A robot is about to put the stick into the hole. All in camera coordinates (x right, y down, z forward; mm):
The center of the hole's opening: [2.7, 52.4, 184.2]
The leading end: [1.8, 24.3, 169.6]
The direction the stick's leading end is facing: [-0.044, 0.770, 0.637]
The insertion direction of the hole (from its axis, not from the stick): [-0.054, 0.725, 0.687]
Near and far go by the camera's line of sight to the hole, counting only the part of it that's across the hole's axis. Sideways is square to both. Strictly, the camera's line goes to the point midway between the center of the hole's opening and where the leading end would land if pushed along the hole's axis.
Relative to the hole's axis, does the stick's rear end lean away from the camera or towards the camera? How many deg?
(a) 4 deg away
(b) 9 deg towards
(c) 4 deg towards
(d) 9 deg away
a
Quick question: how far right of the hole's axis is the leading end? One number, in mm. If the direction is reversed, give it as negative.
-3.3
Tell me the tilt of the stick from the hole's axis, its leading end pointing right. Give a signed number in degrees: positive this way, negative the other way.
1
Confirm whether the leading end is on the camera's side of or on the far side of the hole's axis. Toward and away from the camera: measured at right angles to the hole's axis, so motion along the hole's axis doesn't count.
Far side
